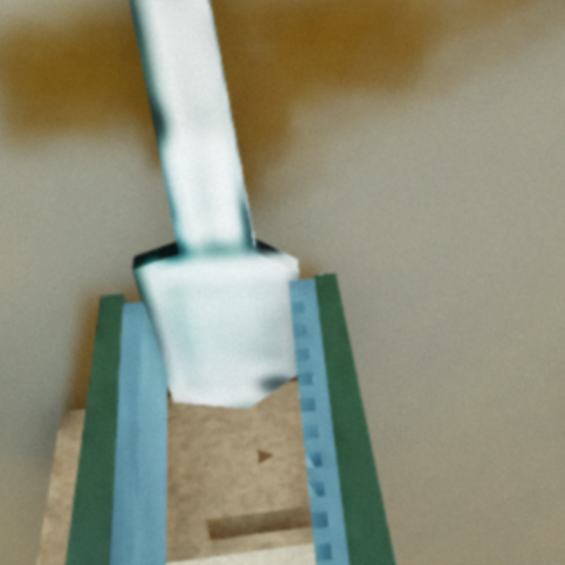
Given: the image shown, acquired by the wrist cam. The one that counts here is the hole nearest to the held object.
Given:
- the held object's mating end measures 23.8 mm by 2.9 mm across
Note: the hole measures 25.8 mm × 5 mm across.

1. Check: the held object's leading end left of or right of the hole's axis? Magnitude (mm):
Left, 1.5 mm

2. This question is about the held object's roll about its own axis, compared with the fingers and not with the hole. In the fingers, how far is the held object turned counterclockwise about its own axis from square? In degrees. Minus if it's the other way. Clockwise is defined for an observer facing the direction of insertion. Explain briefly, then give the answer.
Across its leading end, its midline runs from [221, 404] to [257, 401]
Square in the fingers, that would run from [221, 404] to [257, 400]
So it's rolled about 1° clockwise
Answer: -1

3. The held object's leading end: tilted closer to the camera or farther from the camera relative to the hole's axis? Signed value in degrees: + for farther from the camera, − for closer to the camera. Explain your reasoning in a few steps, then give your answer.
Leading end at [239, 402]
50 mm back along its center line: [199, 196]
If it were straight, that would be at [195, 167]
The difference has a component of 25.6 px closer to the camera
At about 3.61 px/mm, that's 25.6 / 3.61 = 7.1 mm
Its back end leans asin(7.1 / 50) = 8° that way, so its leading end points farther from the camera
Answer: 8

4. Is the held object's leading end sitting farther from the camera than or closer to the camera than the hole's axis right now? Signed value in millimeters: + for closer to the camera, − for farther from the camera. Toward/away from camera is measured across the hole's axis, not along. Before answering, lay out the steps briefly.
Leading end at [239, 402], hole at [269, 521]
Gap along the axis ≈ 32.6 mm
Pushed straight in, it lands at [259, 512]
Its miss has a component of 11.4 px farther from the camera
Scale that way ≈ 4.14 px/mm
Offset = 11.4 / 4.14 = 2.8 mm
Answer: -2.8

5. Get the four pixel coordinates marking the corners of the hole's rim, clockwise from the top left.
[205, 519], [330, 503], [333, 523], [206, 540]

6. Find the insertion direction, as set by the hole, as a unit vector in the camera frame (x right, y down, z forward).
[0.10, 0.80, 0.60]

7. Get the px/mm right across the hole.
4.9

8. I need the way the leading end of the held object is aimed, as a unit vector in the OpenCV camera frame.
[0.08, 0.71, 0.70]

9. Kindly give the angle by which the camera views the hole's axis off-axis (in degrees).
36 deg

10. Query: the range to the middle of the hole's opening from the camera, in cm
17.9 cm
